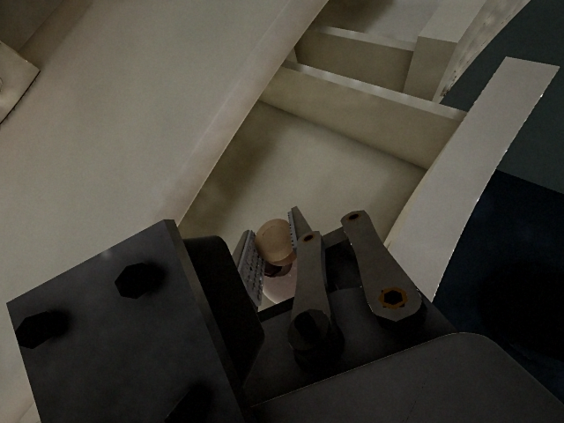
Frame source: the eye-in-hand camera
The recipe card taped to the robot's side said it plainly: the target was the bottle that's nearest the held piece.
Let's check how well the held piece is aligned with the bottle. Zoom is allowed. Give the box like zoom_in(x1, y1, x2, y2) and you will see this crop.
zoom_in(240, 180, 350, 290)
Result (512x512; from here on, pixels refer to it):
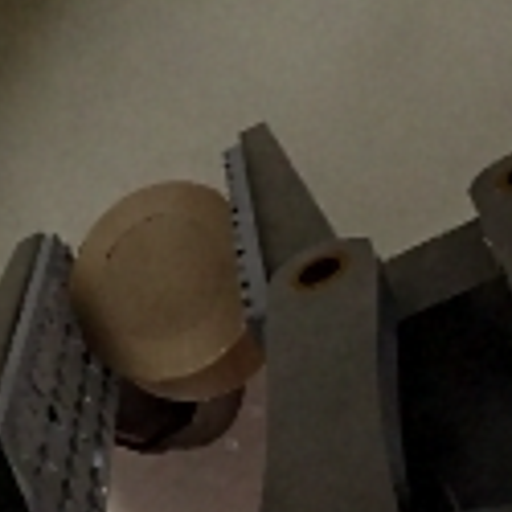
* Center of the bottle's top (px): (135, 374)
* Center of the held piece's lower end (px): (196, 304)
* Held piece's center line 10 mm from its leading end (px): (173, 285)
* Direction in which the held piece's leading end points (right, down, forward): [0.33, 0.41, 0.85]
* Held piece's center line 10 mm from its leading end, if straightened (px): (176, 294)
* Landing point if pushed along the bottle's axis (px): (210, 312)
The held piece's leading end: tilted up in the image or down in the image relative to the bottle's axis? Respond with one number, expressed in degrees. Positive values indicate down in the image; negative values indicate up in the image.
7
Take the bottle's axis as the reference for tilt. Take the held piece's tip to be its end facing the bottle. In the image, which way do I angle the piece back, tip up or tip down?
Tip up
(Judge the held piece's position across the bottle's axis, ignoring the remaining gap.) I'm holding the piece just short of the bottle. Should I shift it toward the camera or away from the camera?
I should shift it away from the camera.
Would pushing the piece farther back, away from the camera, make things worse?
No
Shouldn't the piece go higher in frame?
No
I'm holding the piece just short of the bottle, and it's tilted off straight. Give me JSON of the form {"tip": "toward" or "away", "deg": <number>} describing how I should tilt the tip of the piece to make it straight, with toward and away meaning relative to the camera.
{"tip": "away", "deg": 5}
